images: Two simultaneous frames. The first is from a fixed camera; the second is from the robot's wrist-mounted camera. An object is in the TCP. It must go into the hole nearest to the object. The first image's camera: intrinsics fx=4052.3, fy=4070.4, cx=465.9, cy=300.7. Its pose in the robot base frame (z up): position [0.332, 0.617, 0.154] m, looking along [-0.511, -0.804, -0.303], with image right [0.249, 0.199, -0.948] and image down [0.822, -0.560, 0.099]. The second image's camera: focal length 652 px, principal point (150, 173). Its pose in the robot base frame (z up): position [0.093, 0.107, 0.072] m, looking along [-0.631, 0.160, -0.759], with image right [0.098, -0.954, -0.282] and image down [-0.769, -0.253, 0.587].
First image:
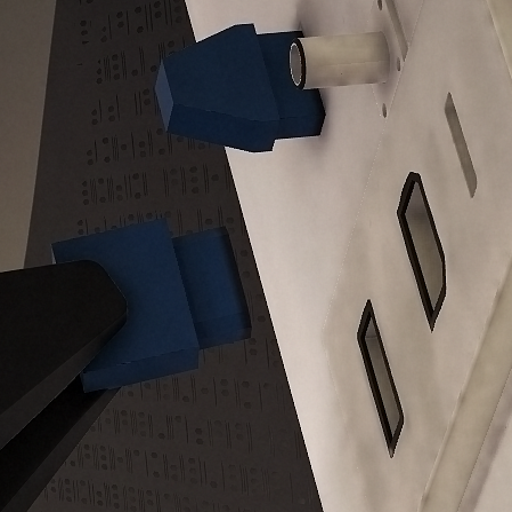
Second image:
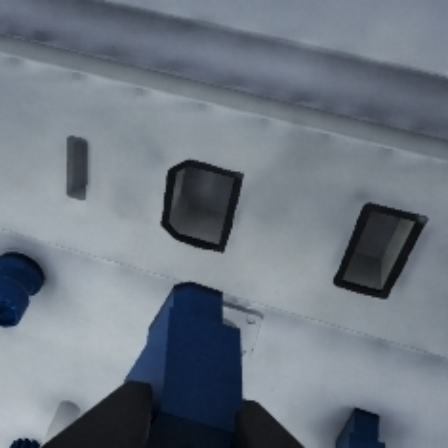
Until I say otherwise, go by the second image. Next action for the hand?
Swing the object's rear end 11.4° to the left and 2.4° away from the viewer, pivoting on its leading end. Turn it 14.9° anticlockwise, as seen from its rear end. Shift the object 4 mm to the left. Then push it straight in.
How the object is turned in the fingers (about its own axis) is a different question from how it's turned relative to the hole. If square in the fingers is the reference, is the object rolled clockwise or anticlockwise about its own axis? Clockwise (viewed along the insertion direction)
clockwise
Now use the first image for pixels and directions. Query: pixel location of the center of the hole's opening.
(422, 244)
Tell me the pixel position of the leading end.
(238, 279)
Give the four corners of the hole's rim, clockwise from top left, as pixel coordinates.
(414, 170), (446, 275), (431, 319), (400, 214)
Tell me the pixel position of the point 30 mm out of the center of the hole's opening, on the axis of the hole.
(235, 263)
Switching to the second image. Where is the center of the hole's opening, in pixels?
(198, 206)
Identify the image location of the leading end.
(182, 314)
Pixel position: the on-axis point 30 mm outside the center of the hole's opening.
(160, 313)
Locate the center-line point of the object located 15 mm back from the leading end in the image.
(177, 388)
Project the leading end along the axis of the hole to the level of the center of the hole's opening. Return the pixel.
(216, 209)
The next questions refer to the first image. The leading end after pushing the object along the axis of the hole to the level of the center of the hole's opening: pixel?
(419, 261)
